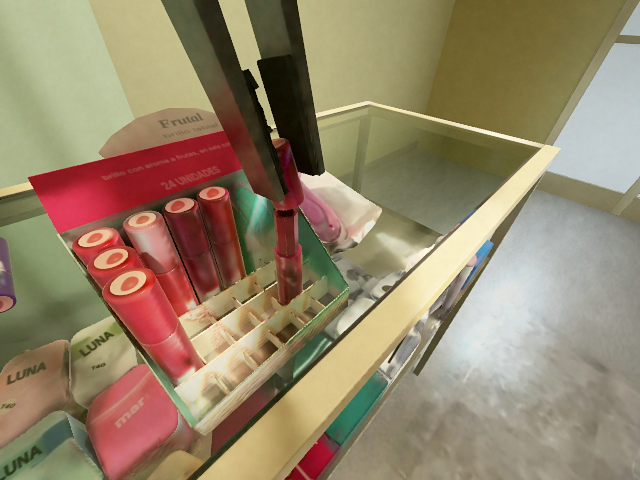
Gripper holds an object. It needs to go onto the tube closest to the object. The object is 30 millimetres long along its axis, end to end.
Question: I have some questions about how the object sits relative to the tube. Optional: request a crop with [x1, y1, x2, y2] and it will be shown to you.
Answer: [250, 150, 350, 250]
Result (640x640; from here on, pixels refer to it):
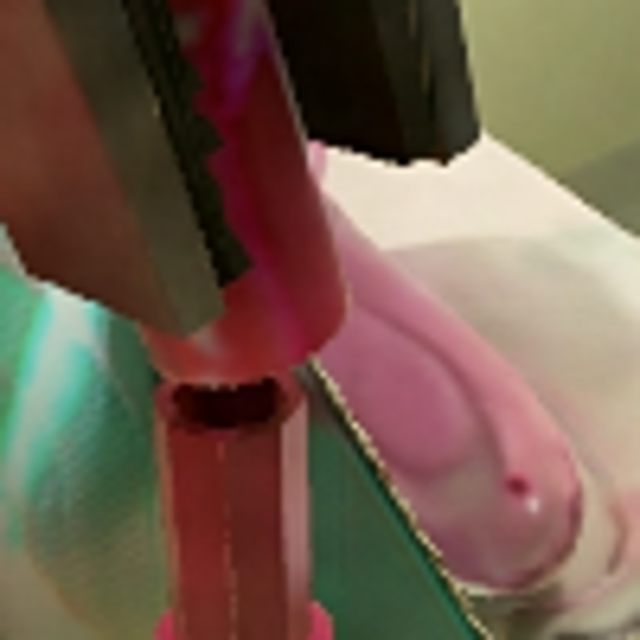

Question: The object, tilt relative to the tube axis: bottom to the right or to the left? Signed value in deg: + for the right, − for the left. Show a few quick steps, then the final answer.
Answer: Bottom at [251, 329]
10 mm back along its center line: [215, 220]
If it were straight, that would be at [246, 218]
The difference has a component of 30.9 px to the left
At about 13.0 px/mm, that's 30.9 / 13.0 = 2.4 mm
Its top leans asin(2.4 / 10) = 14° that way, so its bottom points to the right
Answer: +14

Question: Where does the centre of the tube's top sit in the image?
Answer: [228, 395]

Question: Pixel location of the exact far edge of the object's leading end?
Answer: [248, 278]

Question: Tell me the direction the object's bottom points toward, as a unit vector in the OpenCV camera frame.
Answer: [0.21, 0.75, 0.63]

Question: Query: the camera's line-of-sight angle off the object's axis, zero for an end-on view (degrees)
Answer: 61°

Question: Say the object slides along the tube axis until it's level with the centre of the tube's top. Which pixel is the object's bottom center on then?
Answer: [255, 399]

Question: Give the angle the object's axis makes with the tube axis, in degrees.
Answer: 14°
